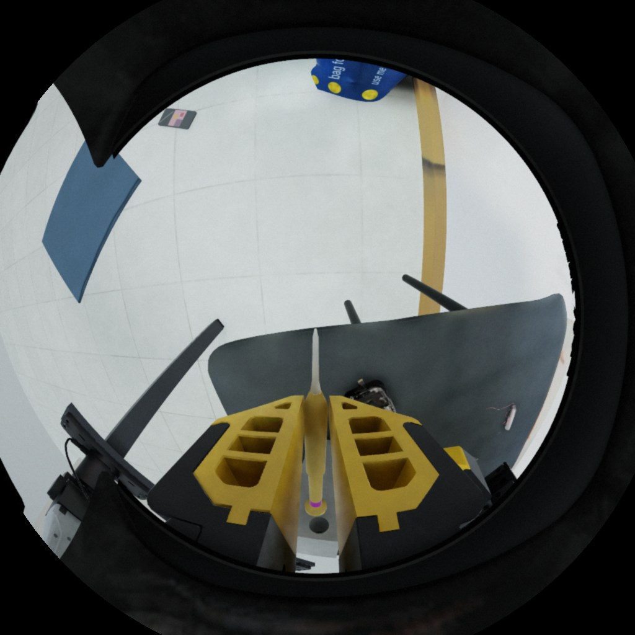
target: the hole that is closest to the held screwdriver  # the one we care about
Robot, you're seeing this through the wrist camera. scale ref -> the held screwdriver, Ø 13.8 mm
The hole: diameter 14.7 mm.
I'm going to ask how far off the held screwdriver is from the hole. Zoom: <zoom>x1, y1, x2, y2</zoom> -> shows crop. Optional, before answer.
<zoom>270, 440, 370, 540</zoom>
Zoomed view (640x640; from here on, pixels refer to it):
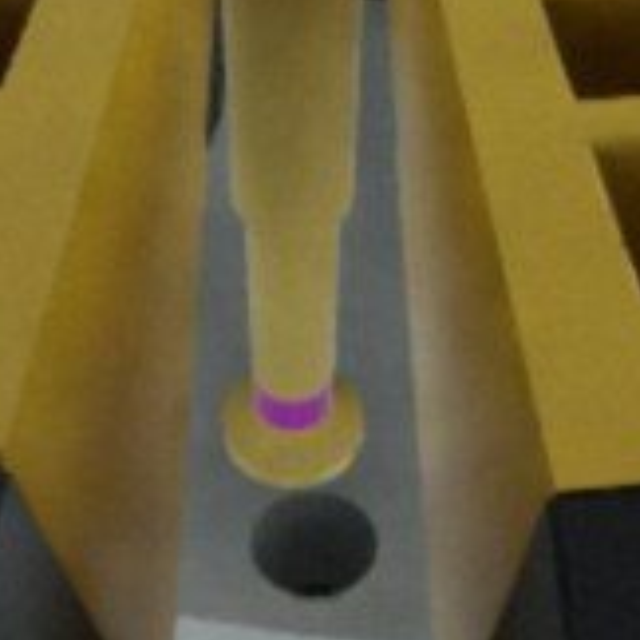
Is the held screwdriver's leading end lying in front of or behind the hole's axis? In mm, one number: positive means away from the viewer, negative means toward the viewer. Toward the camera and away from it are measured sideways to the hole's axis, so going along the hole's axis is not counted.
0.2
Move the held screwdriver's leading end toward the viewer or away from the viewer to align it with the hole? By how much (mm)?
toward, 0.2 mm
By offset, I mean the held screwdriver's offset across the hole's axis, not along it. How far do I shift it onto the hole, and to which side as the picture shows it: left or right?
1.9 mm to the right
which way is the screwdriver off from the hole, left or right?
left
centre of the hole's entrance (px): x=314, y=544
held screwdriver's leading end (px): x=293, y=433
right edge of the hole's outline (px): x=378, y=541
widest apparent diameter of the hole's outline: 128 px
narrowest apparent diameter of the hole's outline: 105 px
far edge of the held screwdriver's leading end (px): x=292, y=376
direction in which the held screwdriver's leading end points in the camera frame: [0.00, 0.93, 0.36]
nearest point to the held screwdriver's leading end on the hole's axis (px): x=312, y=434
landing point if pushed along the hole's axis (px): x=297, y=543
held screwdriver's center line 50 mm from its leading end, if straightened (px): x=284, y=177
